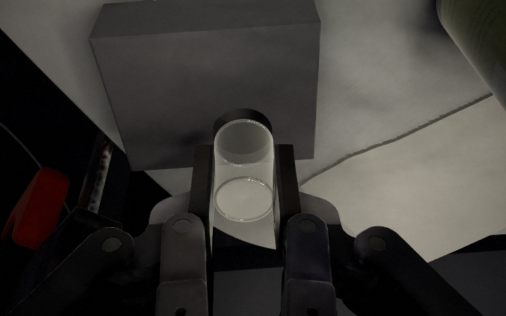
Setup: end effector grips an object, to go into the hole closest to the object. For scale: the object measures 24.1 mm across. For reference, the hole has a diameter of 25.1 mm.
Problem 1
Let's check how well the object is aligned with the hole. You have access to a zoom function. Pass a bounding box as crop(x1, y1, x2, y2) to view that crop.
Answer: crop(120, 50, 310, 240)
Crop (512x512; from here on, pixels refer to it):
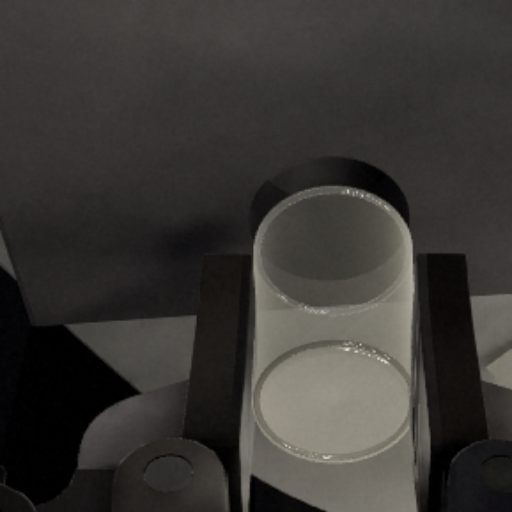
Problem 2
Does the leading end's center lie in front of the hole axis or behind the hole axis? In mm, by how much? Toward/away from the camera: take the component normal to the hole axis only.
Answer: 0 mm
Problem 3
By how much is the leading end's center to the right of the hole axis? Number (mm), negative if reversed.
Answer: 0
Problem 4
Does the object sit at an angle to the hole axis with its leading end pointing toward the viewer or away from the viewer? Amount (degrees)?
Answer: away, 4.8°
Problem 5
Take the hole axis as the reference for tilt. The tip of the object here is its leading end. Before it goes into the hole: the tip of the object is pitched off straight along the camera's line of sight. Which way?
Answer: Away from the lens
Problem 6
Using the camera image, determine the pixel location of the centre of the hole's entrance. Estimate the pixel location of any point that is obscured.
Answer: (329, 221)
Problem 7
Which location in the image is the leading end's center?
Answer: (333, 251)
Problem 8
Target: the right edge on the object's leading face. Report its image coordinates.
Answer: (412, 249)
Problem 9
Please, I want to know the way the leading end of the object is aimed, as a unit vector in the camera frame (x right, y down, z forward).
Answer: [-0.03, -0.62, 0.78]
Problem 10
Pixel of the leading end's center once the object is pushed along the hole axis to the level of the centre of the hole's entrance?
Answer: (332, 223)
